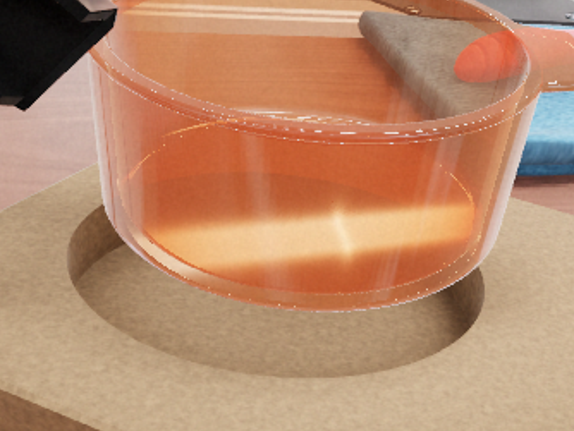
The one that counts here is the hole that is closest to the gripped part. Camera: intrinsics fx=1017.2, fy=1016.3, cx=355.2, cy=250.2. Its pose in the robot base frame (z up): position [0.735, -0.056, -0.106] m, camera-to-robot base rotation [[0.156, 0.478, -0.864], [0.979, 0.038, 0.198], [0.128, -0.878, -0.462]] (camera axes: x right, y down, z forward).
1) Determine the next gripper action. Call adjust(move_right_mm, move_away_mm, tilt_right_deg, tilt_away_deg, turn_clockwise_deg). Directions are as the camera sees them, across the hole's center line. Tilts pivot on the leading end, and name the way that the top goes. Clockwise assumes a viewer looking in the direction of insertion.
adjust(-3.5, -3.9, 1, 5, 0)
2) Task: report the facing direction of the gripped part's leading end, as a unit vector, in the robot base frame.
[-0.08, 0.03, -1.00]
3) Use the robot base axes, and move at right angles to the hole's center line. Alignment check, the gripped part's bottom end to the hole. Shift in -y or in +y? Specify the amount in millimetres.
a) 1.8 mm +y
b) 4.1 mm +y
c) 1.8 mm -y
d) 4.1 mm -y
d
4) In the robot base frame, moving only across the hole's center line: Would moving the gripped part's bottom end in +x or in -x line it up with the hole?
+x
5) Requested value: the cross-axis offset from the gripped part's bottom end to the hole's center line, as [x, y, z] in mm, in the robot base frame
[3.3, -4.1, 0.0]
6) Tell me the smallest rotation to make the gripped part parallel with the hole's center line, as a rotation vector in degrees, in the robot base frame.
[-2, -4, 0]
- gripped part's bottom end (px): (303, 202)
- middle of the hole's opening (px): (280, 257)
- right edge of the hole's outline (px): (483, 279)
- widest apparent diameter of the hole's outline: 419 px
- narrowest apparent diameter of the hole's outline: 201 px
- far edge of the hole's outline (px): (291, 175)
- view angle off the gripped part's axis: 60 degrees
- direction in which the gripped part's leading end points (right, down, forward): [-0.11, 0.84, 0.53]
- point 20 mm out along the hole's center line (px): (290, 171)
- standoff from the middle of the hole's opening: 11.5 mm
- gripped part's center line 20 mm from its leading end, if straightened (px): (314, 113)
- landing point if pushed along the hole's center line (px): (298, 250)
